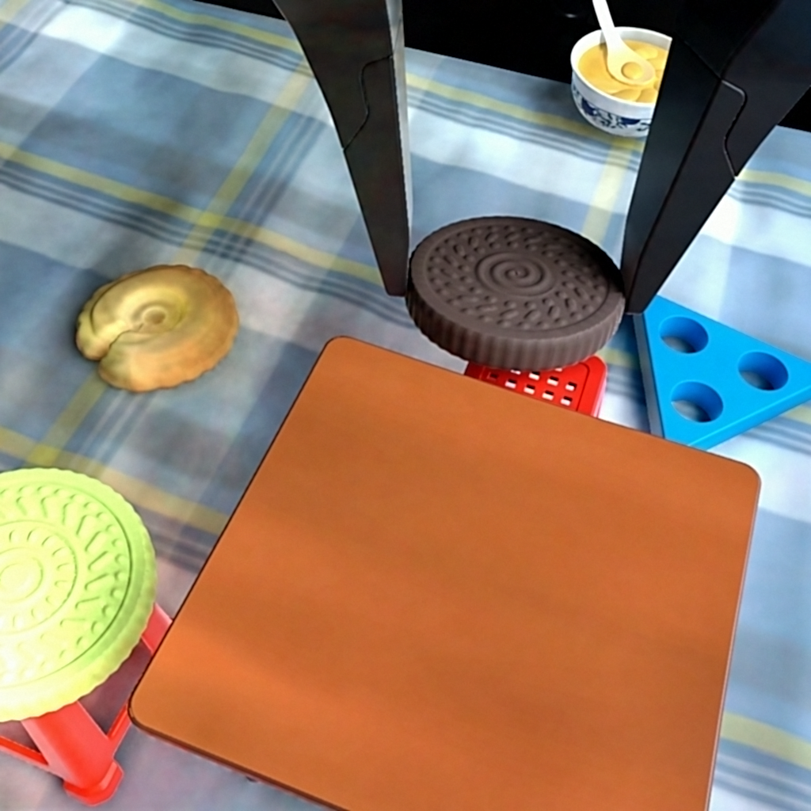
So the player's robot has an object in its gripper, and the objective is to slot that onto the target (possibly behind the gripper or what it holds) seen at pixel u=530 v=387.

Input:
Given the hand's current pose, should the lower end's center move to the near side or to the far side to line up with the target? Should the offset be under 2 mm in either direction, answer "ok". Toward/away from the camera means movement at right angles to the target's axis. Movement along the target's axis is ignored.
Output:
near side

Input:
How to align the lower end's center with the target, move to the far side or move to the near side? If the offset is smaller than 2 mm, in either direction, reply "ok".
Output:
near side

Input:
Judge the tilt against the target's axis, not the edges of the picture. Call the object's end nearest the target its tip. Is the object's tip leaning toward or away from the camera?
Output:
It's leaning toward the camera.

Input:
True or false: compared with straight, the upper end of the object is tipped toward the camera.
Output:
False

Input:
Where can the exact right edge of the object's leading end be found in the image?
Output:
(618, 325)

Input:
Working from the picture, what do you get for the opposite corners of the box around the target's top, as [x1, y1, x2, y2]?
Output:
[442, 319, 612, 463]

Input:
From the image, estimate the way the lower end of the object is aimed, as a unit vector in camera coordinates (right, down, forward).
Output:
[-0.06, 0.72, 0.69]

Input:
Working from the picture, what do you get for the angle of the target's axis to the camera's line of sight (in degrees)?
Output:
38 degrees

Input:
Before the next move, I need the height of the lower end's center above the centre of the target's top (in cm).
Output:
0.6 cm

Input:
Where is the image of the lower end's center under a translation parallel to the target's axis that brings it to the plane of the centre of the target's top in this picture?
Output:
(506, 324)
